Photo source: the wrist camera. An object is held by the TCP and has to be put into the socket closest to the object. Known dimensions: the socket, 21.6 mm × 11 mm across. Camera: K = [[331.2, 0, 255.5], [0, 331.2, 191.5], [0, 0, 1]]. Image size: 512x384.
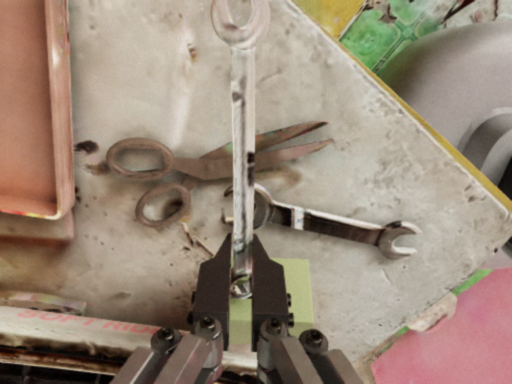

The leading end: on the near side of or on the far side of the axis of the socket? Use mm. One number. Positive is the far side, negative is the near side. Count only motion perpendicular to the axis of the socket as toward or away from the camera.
-7

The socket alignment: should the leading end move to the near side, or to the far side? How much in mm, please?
7 mm to the far side

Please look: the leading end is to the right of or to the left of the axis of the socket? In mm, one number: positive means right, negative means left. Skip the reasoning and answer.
-1

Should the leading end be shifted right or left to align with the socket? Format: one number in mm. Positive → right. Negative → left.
1

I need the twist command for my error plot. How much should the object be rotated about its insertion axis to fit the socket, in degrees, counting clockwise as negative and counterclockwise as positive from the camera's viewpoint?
-23.4°

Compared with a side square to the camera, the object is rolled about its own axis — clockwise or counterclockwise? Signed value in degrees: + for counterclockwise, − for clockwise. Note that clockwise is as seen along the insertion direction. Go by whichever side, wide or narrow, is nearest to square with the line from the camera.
20.3

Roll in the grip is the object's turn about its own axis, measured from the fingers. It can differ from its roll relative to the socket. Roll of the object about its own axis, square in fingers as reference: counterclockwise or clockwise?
Counterclockwise

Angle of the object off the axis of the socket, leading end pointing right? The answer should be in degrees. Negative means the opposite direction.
0.2

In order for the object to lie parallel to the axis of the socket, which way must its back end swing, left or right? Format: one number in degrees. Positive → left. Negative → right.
-0.2

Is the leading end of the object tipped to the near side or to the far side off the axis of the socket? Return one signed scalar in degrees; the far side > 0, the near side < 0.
-23.6

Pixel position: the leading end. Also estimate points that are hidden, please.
(242, 294)

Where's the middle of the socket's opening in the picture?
(243, 289)

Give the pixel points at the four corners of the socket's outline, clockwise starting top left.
(225, 279), (262, 280), (262, 299), (223, 297)

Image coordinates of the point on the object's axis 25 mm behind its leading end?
(241, 256)

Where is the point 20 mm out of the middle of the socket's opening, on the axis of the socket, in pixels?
(243, 272)

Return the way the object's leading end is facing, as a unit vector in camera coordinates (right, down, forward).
[-0.01, 0.90, 0.43]

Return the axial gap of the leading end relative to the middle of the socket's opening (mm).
8

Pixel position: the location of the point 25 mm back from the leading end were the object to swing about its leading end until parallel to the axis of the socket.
(242, 272)

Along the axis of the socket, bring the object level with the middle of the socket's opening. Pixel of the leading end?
(242, 300)
